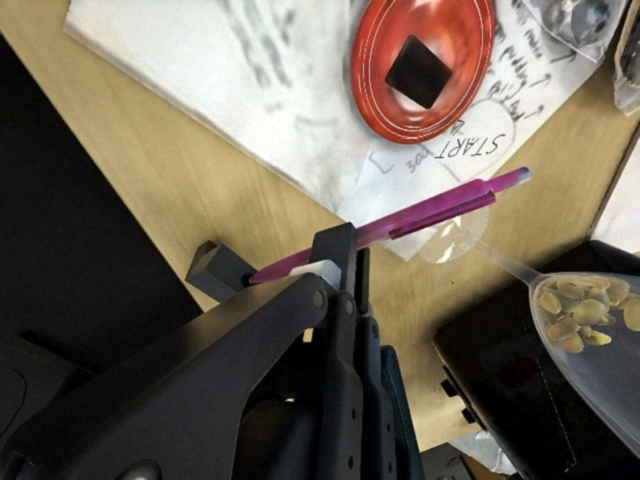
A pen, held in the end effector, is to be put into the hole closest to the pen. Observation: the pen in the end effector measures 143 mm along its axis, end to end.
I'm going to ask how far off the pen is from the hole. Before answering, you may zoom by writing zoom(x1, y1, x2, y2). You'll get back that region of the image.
zoom(180, 210, 310, 340)
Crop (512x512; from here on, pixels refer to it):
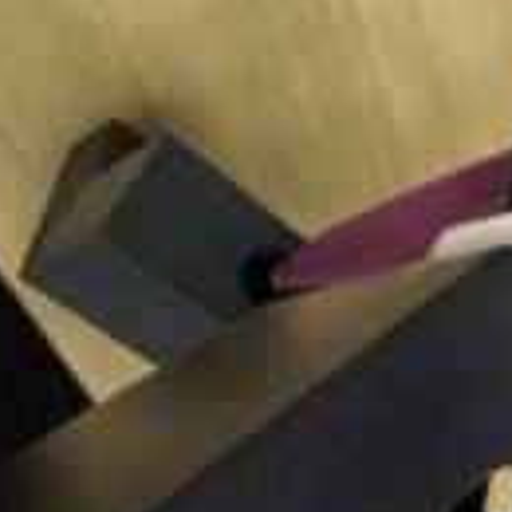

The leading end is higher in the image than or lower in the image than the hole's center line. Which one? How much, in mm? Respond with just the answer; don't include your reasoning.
lower, 0.1 mm

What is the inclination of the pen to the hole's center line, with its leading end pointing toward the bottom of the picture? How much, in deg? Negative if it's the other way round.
0.2

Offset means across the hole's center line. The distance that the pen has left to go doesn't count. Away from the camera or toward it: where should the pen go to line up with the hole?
Away from it

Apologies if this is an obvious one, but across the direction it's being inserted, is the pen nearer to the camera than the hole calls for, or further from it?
nearer

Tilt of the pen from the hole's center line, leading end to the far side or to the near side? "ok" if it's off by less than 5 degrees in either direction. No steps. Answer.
near side

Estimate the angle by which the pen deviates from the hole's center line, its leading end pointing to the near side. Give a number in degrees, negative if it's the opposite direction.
12.3

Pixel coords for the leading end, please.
(277, 281)

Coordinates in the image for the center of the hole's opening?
(272, 281)

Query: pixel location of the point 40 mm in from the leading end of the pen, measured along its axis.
(486, 199)

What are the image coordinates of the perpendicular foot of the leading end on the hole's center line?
(316, 264)

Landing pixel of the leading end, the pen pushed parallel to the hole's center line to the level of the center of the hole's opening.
(233, 297)
